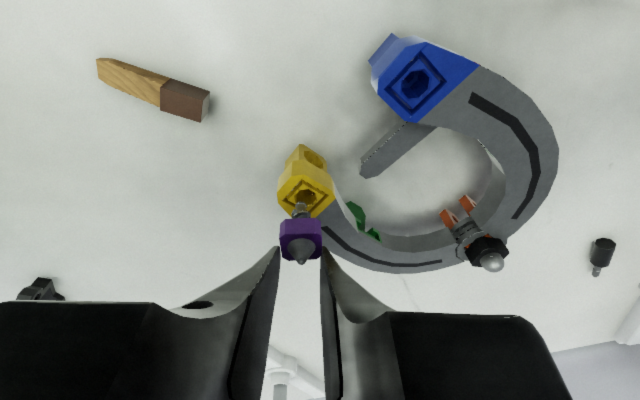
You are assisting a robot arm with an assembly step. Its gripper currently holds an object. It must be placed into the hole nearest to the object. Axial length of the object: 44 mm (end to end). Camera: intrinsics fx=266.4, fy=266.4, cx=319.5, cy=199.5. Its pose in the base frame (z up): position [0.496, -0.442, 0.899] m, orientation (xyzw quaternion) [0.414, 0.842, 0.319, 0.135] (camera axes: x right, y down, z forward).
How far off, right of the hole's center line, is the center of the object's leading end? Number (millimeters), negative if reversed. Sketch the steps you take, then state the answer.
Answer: Leading end at x=301, y=203, hole at x=305, y=198
Gap along the axis ≈ 1.5 mm
Pushed straight in, it lands at x=301, y=202
Its miss has a component of 4.6 px left
Scale that way ≈ 1.65 px/mm
Offset = 4.6 / 1.65 = 2.8 mm
=> -2.8
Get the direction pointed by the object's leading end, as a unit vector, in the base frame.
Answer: [0.02, -0.02, -1.00]
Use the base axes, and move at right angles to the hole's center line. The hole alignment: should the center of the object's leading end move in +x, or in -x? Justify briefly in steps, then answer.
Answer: Move right ≈ 2.8 mm, along [-0.58, 0.81, 0.00]
Move away from the camera ≈ -3.1 mm, along [0.81, 0.58, 0.00]
x: 2.8 × -0.58 + -3.1 × 0.81 = -4.1 mm
=> -x
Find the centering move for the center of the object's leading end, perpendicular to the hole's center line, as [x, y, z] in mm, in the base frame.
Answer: [-4.1, 0.5, 0.0]
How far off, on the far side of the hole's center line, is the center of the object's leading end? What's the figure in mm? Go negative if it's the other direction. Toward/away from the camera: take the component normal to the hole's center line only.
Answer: 3.1
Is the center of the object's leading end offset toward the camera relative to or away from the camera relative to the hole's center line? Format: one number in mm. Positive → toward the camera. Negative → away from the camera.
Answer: -3.1
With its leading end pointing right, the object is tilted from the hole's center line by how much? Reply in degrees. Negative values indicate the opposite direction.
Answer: -1
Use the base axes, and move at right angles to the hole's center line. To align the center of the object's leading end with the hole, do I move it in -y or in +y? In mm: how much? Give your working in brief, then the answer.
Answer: Move right ≈ 2.8 mm, along [-0.58, 0.81, 0.00]
Move away from the camera ≈ -3.1 mm, along [0.81, 0.58, 0.00]
y: 2.8 × 0.81 + -3.1 × 0.58 = 0.5 mm
=> 0.5 mm +y
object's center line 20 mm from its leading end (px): x=301, y=227
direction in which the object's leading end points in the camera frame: [-0.06, -0.65, 0.76]
